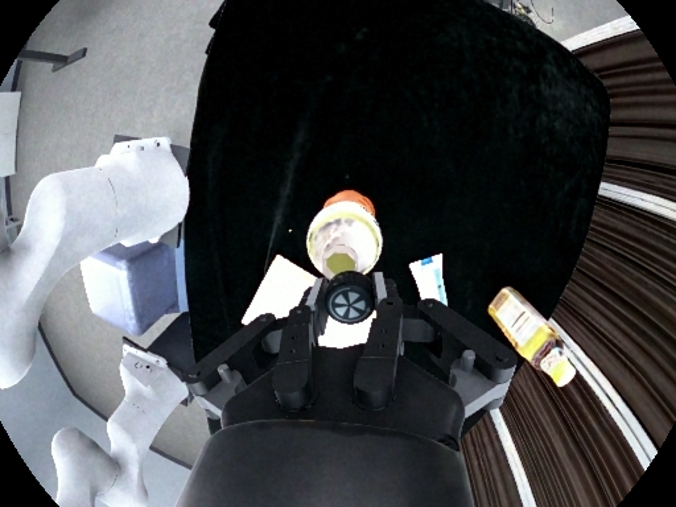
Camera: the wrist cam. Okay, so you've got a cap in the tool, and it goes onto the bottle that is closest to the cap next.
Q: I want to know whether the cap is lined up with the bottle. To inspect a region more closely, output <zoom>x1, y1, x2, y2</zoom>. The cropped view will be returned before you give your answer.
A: <zoom>290, 210, 430, 350</zoom>
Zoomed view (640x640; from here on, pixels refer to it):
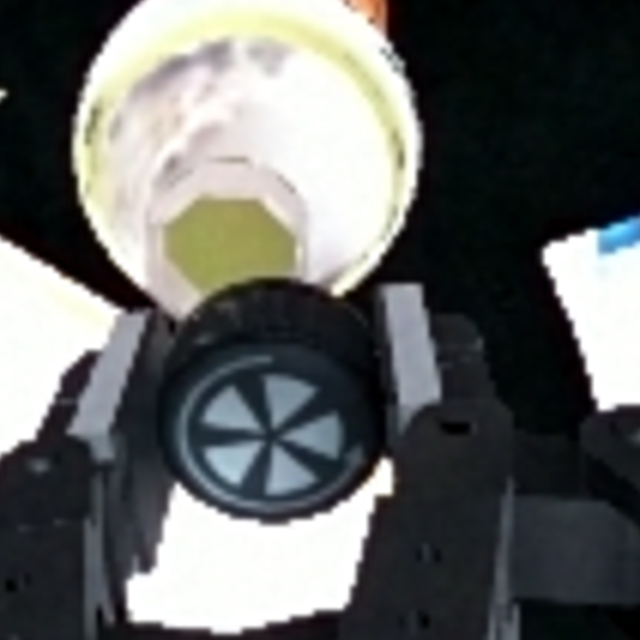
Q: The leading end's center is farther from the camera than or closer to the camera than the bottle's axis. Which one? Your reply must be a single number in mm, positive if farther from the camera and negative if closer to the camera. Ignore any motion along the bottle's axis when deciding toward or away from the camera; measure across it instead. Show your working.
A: Leading end at [274, 375], bottle at [226, 265]
Gap along the axis ≈ 11.1 mm
Pushed straight on, it lands at [276, 341]
Its miss has a component of 70.2 px farther from the camera
Scale that way ≈ 6.03 px/mm
Offset = 70.2 / 6.03 = 11.6 mm
Answer: 11.6
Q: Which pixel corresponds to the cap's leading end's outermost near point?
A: [286, 277]
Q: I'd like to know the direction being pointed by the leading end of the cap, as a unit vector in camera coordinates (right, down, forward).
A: [0.07, -0.37, 0.93]
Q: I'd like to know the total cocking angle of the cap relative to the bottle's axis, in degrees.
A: 2
